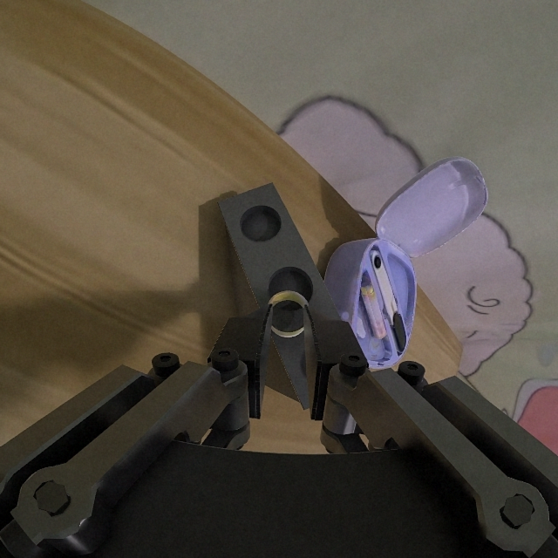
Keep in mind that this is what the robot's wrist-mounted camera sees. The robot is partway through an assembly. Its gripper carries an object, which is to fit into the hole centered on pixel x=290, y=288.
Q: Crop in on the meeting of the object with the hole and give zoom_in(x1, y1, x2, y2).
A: zoom_in(220, 250, 380, 410)
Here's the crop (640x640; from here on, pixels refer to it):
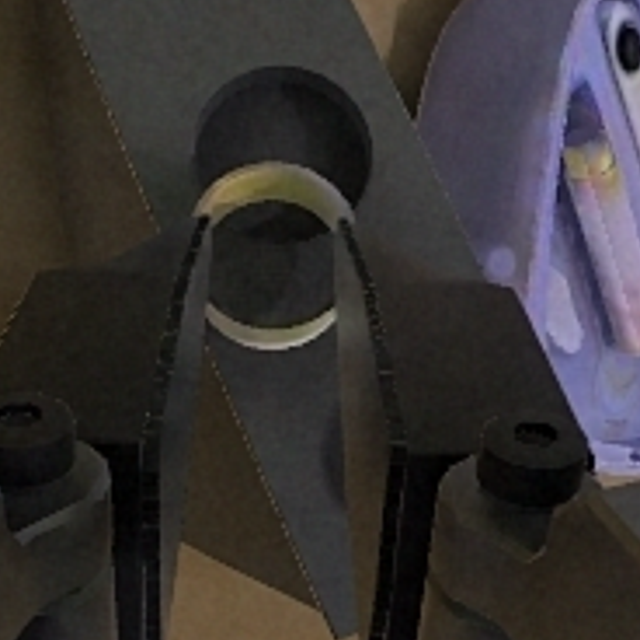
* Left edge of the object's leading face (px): (190, 269)
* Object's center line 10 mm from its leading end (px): (272, 246)

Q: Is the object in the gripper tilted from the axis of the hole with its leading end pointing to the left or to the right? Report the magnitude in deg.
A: 0°
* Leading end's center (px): (271, 269)
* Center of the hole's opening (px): (281, 152)
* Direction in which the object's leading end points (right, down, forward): [0.01, 0.39, 0.92]
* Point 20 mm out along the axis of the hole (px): (287, 104)
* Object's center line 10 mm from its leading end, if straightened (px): (273, 255)

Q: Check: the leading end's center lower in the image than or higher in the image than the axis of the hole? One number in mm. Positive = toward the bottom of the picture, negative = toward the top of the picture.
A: 16.1

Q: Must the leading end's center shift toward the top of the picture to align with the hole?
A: Yes
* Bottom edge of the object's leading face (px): (272, 349)
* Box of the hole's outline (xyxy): [190, 65, 372, 243]

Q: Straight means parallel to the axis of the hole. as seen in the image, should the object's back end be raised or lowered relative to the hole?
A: it should be lowered.

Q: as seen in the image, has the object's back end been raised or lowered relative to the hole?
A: it's been raised.
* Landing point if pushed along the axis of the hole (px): (270, 276)
